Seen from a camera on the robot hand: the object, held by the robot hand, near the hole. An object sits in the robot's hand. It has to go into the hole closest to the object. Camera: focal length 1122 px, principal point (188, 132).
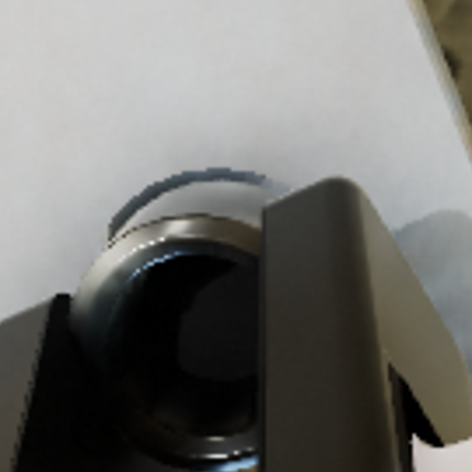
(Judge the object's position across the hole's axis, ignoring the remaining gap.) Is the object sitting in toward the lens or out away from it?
in
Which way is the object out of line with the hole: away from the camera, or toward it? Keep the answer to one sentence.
It is out of line toward the camera.
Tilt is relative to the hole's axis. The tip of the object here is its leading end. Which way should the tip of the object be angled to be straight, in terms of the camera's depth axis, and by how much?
Toward the camera, 8.5°
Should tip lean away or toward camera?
toward
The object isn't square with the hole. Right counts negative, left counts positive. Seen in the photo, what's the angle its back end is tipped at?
6.1°
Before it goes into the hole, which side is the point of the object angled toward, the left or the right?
It's angled toward the right.
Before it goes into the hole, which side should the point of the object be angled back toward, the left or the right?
It should be angled back toward the left.
